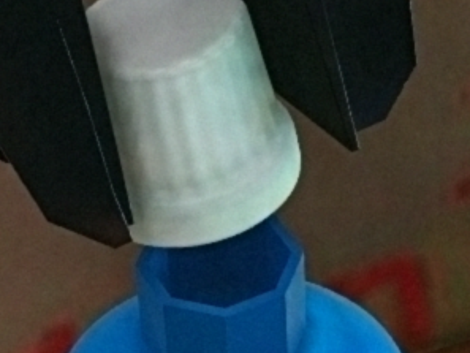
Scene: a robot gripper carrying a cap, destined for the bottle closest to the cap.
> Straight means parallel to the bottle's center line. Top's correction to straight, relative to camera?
3° toward the camera.
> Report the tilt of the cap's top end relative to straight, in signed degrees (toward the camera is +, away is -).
-3°
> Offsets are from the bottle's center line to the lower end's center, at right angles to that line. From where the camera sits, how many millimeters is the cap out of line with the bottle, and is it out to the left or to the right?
2.3 mm, to the left
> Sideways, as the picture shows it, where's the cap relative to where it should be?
Too far left
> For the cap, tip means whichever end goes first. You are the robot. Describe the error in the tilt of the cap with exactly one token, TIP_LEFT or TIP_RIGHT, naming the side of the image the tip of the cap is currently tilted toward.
TIP_RIGHT
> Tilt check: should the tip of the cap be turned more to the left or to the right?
left
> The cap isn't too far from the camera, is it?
Yes, it is.
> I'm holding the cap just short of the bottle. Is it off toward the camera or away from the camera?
It's off away from the camera.
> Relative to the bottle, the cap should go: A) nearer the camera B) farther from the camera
A
